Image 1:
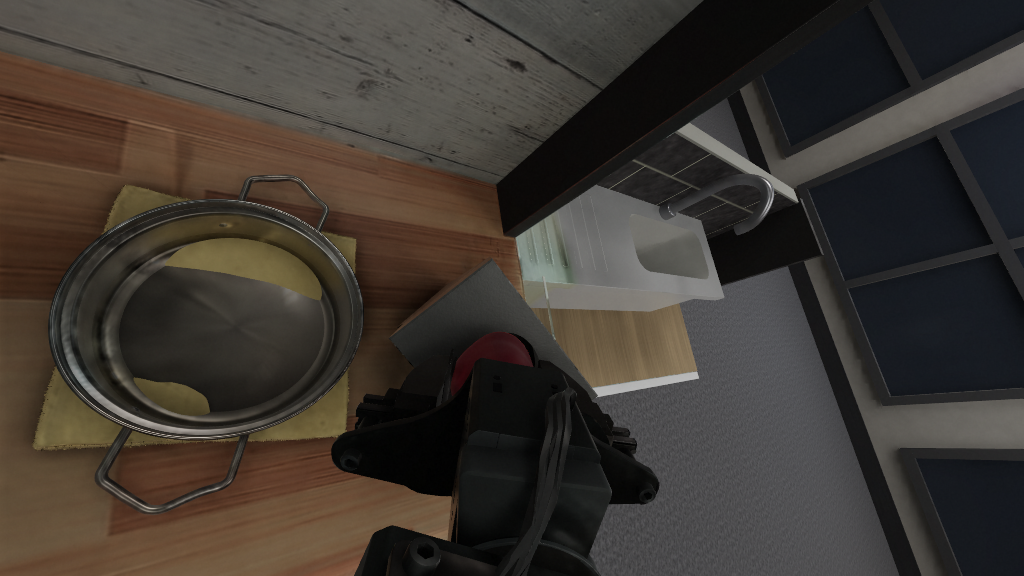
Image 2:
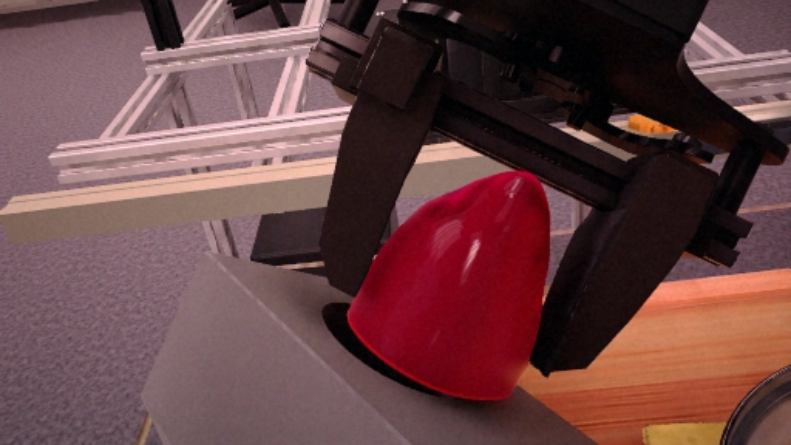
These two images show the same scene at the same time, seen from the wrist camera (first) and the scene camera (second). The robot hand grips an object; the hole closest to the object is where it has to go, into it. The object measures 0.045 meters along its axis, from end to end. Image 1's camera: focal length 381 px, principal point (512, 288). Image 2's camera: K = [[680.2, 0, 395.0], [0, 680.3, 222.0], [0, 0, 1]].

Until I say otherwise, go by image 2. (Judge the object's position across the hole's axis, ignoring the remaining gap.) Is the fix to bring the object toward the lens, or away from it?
Away from the lens, 1.3 mm.
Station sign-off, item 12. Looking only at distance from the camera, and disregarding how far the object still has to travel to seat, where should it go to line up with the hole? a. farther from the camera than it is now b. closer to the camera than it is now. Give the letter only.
a
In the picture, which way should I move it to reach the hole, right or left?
left
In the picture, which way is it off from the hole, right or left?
right
